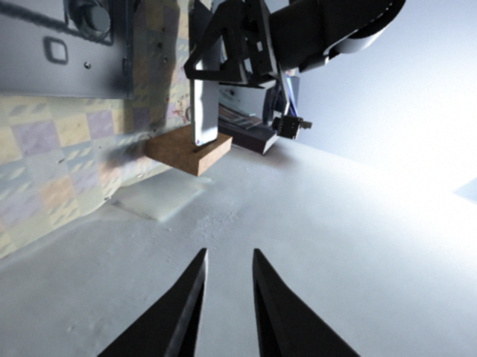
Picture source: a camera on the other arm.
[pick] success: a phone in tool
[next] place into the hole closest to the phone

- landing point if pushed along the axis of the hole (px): (204, 145)

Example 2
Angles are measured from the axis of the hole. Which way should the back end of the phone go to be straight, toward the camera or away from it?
Toward the camera, by 9.0°.

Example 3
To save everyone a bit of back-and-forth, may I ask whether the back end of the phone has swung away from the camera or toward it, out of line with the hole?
Away
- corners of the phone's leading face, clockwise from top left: (192, 145), (211, 138), (215, 138), (197, 146)

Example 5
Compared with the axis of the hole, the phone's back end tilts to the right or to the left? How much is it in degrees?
left, 5.9°

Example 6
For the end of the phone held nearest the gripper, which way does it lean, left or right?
left
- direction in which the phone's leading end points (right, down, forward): [-0.08, 0.91, 0.41]
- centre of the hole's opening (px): (205, 145)

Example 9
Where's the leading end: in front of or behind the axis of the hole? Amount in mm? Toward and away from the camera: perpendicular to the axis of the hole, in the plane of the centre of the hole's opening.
Hard to tell from this view: probably between 12.0 mm in front and 4.0 mm behind. A closer look or another angle would help.

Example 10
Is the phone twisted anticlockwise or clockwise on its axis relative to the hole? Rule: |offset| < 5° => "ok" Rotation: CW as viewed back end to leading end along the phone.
ok
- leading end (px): (205, 142)
